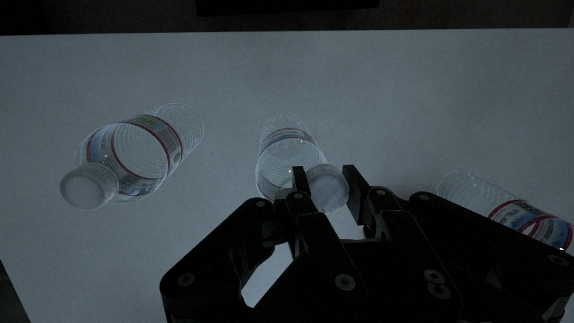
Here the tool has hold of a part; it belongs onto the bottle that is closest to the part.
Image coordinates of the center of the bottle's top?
(296, 195)

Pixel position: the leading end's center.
(322, 183)

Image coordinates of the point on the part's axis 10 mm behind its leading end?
(325, 190)

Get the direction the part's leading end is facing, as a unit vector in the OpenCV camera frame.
[-0.05, -0.35, 0.93]

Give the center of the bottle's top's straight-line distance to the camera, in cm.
19.4 cm

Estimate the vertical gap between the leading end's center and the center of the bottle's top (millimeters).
18 mm

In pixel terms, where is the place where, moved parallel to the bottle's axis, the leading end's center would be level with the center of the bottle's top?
(318, 173)

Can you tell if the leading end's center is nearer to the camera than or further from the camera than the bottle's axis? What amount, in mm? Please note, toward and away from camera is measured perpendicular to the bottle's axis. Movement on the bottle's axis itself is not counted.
nearer, 12 mm

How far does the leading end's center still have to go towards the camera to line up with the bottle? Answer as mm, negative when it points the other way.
-12
